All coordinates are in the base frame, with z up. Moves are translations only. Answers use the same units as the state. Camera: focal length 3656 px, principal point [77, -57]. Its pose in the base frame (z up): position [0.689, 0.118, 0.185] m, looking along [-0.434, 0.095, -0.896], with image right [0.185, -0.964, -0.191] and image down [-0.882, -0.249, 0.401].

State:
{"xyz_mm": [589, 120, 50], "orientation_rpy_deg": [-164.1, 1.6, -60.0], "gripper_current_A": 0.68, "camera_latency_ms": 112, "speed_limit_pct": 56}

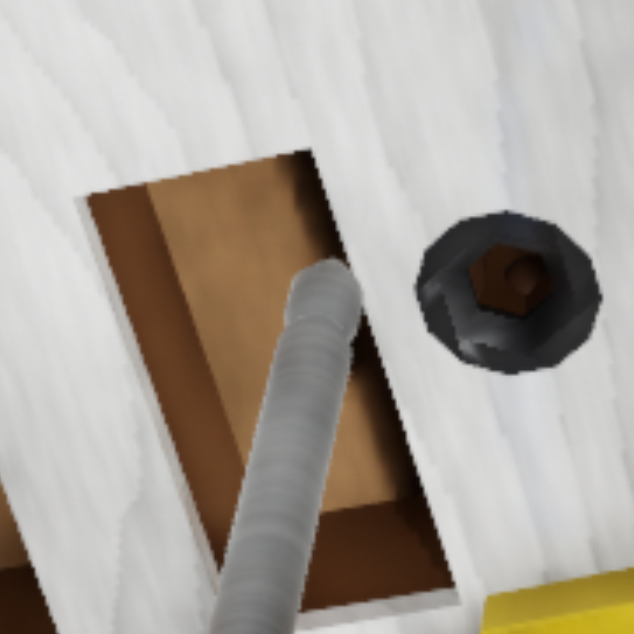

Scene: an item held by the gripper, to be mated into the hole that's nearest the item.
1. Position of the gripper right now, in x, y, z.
[589, 120, 50]
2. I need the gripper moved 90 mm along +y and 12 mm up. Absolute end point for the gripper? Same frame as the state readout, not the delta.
[589, 210, 62]
